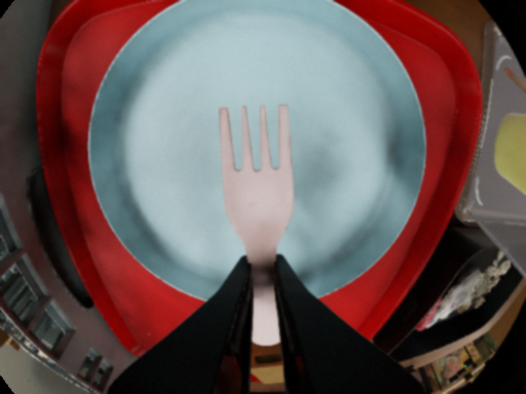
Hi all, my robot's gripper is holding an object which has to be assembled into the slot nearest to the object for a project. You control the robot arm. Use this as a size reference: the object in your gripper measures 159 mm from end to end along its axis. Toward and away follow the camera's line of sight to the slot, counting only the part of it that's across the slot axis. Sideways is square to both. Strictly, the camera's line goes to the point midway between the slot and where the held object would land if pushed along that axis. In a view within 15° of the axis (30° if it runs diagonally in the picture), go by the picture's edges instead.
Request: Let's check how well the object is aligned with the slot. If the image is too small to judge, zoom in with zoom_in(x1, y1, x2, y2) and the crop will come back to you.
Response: zoom_in(200, 270, 320, 390)
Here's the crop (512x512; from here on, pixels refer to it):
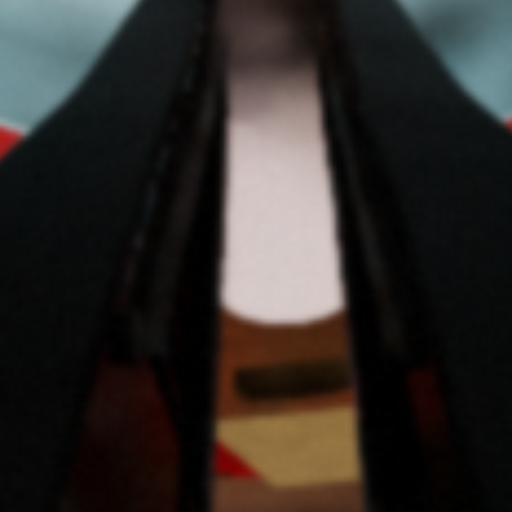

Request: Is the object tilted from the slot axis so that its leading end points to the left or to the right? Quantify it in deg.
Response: Left, 11°

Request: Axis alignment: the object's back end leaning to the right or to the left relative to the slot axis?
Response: Right
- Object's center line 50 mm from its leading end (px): [279, 182]
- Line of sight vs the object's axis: 22°

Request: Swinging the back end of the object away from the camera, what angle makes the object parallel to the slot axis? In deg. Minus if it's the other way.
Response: 11

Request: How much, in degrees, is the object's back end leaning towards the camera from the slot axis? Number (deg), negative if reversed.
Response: 11
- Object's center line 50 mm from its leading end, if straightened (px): [187, 169]
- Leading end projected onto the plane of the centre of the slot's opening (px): [321, 362]
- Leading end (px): [287, 316]
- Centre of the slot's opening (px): [295, 380]

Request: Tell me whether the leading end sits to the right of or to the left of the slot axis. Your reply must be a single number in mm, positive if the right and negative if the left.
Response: 6.2
